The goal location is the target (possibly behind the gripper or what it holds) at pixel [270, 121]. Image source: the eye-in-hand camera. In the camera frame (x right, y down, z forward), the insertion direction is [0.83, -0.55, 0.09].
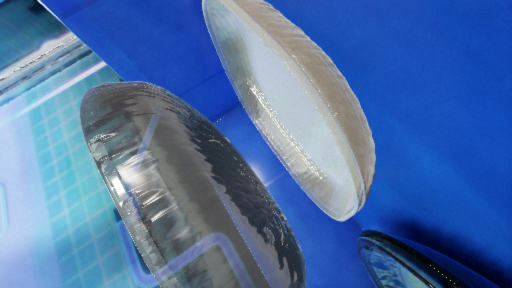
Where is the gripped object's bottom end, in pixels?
(243,171)
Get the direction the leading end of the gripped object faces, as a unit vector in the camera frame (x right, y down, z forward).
[0.78, -0.62, -0.05]
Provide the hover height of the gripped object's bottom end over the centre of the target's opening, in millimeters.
31.4 mm
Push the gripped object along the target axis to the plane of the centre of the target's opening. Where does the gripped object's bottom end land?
(289,141)
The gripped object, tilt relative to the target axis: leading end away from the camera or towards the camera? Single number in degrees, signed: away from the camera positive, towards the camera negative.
-8
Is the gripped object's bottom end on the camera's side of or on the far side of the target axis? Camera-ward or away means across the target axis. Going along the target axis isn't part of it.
Camera's side
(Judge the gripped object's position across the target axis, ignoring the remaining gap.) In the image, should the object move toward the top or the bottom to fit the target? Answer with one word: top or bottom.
top
